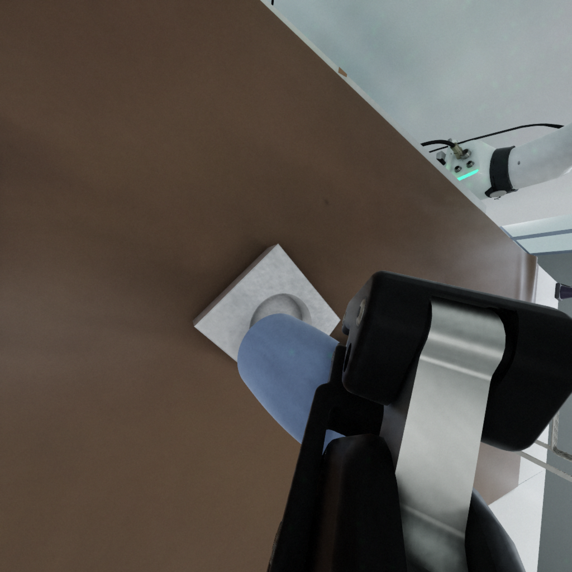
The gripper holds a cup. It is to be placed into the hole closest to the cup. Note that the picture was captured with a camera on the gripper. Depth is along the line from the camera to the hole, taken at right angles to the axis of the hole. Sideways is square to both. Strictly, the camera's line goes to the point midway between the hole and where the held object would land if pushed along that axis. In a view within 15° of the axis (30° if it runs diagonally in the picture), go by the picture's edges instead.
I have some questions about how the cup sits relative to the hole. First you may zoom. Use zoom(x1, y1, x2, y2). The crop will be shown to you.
zoom(170, 260, 340, 430)
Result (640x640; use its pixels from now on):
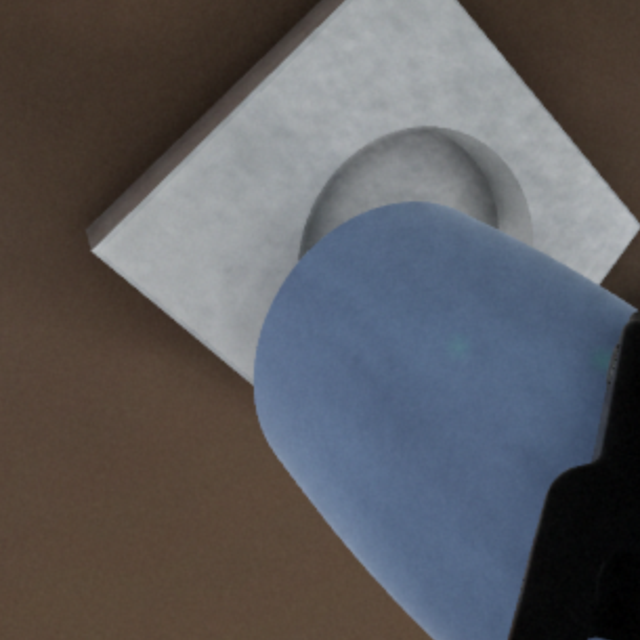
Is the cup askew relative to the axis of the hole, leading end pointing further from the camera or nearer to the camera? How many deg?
5.3° nearer
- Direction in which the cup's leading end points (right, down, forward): [-0.51, -0.09, 0.86]
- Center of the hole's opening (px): (425, 257)
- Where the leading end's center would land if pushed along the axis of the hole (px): (356, 316)
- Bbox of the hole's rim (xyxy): [297, 126, 533, 388]
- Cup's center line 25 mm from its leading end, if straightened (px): (442, 379)
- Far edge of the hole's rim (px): (517, 312)
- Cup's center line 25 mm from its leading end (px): (447, 386)
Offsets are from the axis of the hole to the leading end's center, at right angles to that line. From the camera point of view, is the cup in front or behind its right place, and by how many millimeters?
In front, 10.8 mm
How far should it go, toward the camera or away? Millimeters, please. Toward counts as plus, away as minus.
-10.8 mm
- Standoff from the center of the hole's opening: 30.2 mm
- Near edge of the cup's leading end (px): (279, 285)
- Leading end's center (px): (398, 347)
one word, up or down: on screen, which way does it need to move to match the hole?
up
